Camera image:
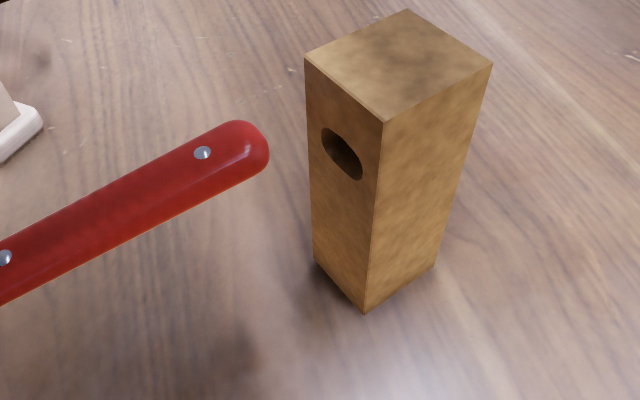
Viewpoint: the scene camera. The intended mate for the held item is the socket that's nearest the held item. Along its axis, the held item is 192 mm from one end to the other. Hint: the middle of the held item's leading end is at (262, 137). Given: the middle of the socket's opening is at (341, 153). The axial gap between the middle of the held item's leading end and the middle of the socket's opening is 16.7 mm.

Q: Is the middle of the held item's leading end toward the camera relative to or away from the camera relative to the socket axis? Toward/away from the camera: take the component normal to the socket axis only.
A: Away
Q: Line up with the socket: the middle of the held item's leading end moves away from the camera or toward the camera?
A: Toward
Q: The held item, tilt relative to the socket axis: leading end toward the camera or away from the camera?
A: Toward
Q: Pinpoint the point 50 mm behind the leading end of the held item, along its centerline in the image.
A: (79, 229)
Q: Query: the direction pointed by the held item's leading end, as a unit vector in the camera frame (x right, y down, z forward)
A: [0.83, -0.47, 0.30]
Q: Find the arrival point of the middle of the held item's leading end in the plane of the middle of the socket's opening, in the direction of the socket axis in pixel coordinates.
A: (314, 111)
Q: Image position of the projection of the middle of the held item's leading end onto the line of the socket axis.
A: (290, 181)
